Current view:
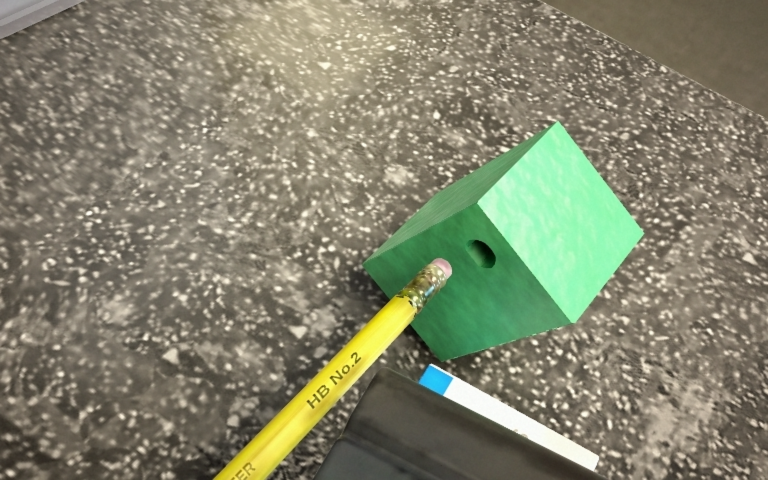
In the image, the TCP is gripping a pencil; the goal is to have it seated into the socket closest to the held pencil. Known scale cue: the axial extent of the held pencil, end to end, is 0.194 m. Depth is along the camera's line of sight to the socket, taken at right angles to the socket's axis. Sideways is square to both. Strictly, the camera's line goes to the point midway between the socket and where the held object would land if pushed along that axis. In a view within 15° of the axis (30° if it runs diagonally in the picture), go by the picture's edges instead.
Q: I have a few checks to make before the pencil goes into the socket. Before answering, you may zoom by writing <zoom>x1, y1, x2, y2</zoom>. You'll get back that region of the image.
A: <zoom>360, 210, 520, 370</zoom>
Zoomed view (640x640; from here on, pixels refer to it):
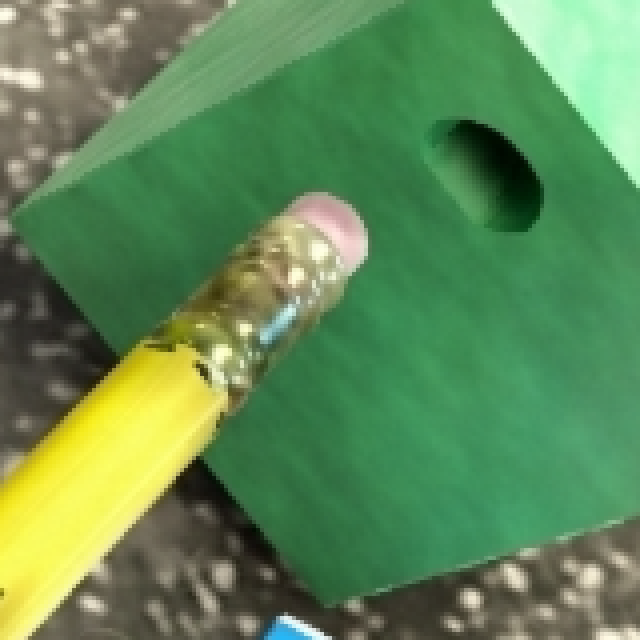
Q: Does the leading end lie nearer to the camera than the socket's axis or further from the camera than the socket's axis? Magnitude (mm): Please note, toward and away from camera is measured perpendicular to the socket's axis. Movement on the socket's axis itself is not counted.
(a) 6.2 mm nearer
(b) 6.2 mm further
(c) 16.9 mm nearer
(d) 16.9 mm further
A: b
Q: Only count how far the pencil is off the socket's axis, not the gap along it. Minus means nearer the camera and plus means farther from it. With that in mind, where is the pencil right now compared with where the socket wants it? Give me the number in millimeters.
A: +6.2 mm
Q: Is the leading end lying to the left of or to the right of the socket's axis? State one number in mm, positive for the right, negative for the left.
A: -4.9
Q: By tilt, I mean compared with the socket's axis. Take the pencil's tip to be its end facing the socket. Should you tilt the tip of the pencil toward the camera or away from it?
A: toward
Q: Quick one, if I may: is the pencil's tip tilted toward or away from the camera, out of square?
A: Away
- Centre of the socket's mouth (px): [482, 175]
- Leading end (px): [332, 227]
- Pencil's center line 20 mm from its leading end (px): [178, 387]
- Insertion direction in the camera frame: [0.61, -0.57, 0.55]
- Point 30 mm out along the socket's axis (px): [221, 454]
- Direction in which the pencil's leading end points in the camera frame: [0.54, -0.49, 0.68]
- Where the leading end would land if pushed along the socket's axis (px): [391, 165]
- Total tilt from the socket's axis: 10°
